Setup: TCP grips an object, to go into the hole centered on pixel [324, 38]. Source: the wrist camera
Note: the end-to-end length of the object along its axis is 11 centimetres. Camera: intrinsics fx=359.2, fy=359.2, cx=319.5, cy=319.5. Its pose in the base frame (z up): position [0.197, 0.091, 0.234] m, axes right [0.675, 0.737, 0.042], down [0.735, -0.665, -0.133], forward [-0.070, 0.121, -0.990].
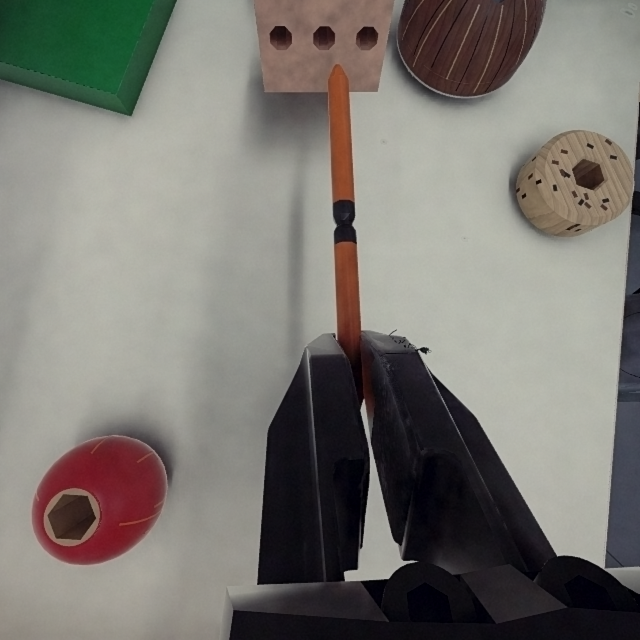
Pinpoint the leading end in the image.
(337, 67)
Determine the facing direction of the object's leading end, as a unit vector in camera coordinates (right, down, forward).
[-0.03, -0.98, 0.19]
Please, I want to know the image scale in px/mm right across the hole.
2.8
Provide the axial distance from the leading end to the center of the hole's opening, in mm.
24
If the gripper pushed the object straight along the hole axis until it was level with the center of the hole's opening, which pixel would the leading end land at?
(333, 21)
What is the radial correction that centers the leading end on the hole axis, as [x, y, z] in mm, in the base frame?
[-0.9, -3.1, -5.3]
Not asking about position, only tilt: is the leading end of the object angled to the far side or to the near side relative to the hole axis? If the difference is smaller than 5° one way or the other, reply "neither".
near side
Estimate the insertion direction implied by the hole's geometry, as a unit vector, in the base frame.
[-0.74, 0.63, -0.24]
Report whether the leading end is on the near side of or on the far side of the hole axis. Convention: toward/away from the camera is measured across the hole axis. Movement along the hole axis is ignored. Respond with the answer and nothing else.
near side
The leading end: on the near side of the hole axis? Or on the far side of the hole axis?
near side
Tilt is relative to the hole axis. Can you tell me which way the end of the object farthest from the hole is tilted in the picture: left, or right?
Left
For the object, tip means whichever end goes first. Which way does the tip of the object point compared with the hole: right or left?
Right
